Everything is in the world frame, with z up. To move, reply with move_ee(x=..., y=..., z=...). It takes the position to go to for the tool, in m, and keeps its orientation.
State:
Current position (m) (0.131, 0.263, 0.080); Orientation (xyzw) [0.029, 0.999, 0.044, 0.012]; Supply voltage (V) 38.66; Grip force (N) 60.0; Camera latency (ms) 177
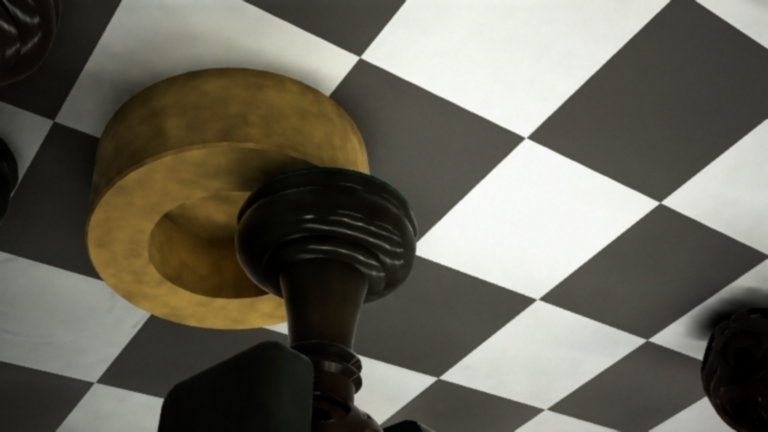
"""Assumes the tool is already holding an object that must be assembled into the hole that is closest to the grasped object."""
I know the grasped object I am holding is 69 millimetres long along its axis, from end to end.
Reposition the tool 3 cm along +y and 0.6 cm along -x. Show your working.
Now at (0.131, 0.263, 0.080)
Move by (-0.006, 0.030, 0.000)
x: 0.131 - 0.006 = 0.125
y: 0.263 + 0.030 = 0.293
z: 0.080 + 0.000 = 0.080
=> move_ee(x=0.125, y=0.293, z=0.080)
